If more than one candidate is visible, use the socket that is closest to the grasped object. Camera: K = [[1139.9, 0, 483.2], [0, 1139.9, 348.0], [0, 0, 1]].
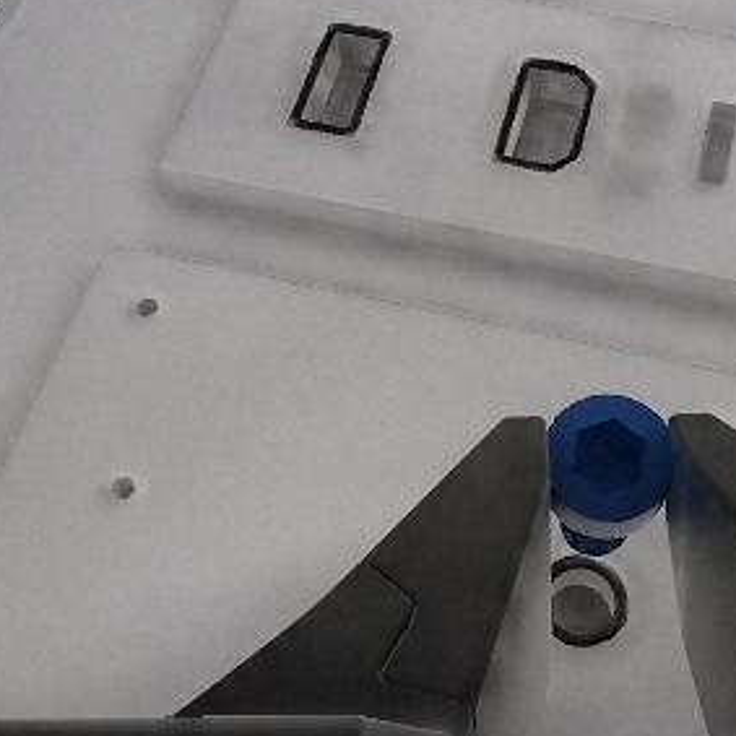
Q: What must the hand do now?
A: Swing the grasped object's tail end 6° away from the viewer, pivoting on its leading end. Move the grasped object 2 mm toward the viewer. Then slide it straight in.
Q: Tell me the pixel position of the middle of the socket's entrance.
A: [580, 600]
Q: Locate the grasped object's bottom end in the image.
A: [594, 522]
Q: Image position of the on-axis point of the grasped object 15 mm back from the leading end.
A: [601, 490]
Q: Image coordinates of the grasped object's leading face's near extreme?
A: [589, 557]
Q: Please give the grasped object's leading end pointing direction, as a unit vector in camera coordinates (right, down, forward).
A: [0.04, 0.37, 0.93]
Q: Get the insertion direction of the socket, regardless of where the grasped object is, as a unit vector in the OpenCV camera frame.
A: [0.04, 0.46, 0.89]
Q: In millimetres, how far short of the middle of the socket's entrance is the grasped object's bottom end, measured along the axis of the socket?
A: Hard to tell when looking along the axis: roughly 24 to 40 mm. A side view would help.
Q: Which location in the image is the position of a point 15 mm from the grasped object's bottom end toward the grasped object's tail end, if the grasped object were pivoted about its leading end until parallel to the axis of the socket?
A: [601, 476]
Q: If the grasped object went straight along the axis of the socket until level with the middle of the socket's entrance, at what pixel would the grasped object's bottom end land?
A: [584, 589]
